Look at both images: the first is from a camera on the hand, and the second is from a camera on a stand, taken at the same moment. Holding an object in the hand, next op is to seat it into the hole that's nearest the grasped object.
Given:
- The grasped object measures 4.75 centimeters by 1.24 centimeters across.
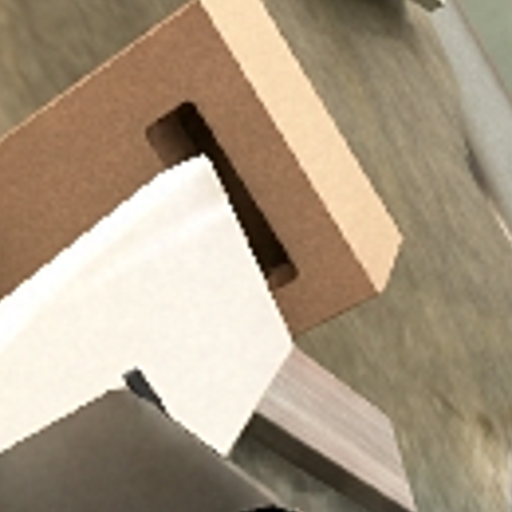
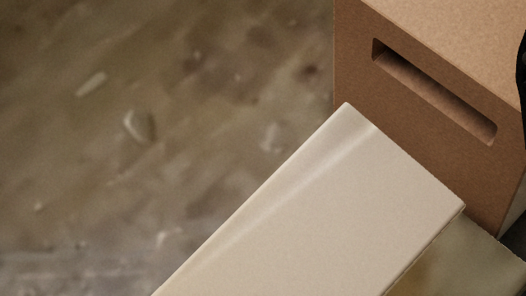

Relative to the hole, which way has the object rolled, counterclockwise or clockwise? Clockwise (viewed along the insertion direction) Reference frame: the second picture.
Clockwise
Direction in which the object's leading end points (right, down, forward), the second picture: [0.69, -0.68, 0.23]
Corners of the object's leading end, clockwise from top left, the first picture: [157, 175], [207, 153], [296, 349], [247, 365]
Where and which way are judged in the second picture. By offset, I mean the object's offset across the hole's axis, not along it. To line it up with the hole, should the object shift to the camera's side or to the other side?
the other side
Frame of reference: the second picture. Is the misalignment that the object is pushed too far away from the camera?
No
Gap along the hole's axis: 25.7 mm
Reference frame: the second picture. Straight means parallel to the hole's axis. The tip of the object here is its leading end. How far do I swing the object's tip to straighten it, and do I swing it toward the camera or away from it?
4°, away from the camera
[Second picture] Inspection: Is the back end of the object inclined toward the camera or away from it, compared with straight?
The back end is inclined 4° away from the camera.
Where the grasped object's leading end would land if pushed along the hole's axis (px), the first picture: [253, 229]
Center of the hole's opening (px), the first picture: [221, 203]
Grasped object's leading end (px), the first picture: [227, 263]
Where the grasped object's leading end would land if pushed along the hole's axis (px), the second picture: [456, 103]
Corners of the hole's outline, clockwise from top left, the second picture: [373, 35], [498, 125], [491, 148], [371, 60]
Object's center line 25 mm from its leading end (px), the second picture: [346, 215]
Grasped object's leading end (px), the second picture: [402, 157]
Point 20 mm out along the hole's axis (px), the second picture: [390, 132]
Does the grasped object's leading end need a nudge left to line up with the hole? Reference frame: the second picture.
Yes
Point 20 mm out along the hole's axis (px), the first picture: [200, 227]
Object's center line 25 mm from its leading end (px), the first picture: [191, 304]
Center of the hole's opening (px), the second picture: [431, 91]
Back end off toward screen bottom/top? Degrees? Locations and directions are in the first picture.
Toward screen bottom, 2°
